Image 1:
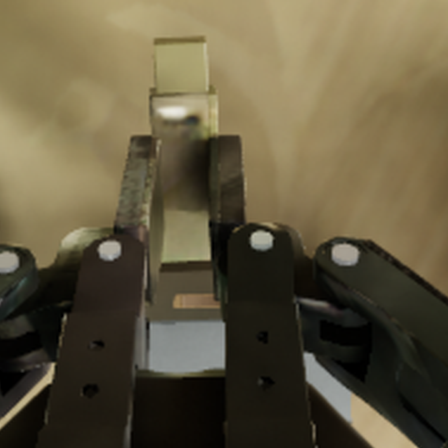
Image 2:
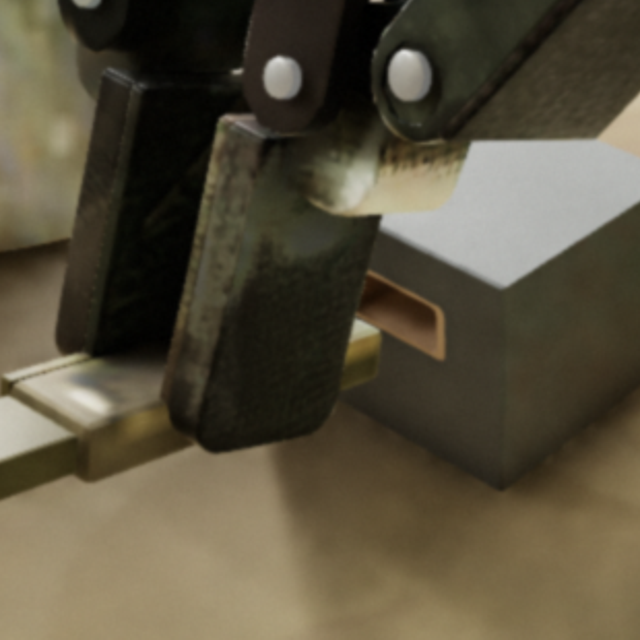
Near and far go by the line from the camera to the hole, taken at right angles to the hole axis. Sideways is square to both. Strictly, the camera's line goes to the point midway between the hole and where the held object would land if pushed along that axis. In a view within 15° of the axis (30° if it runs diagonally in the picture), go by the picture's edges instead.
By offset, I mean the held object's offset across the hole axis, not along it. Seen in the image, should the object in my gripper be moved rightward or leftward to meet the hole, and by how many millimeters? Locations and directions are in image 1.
Rightward, 4.6 mm
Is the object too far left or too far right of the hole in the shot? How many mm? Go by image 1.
Left, 4.6 mm
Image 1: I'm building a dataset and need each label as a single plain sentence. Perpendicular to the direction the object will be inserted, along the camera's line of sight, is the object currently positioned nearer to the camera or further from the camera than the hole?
It is positioned nearer to the camera.
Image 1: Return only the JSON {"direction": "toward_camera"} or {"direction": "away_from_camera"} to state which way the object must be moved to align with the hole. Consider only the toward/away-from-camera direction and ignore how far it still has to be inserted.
{"direction": "away_from_camera"}
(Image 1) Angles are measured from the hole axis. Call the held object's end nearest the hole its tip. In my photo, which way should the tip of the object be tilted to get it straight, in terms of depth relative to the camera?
Toward the camera
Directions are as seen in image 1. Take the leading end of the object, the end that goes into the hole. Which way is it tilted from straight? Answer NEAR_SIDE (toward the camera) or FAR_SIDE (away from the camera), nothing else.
FAR_SIDE
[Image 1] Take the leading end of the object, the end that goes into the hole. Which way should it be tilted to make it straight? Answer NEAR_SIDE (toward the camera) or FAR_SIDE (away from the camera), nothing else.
NEAR_SIDE
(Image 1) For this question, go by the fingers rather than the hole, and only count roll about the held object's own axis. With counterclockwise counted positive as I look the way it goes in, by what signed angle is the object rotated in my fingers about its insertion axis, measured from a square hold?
3°
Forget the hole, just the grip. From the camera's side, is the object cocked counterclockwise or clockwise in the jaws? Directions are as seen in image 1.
counterclockwise
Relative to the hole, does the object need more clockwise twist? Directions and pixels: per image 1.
Yes.
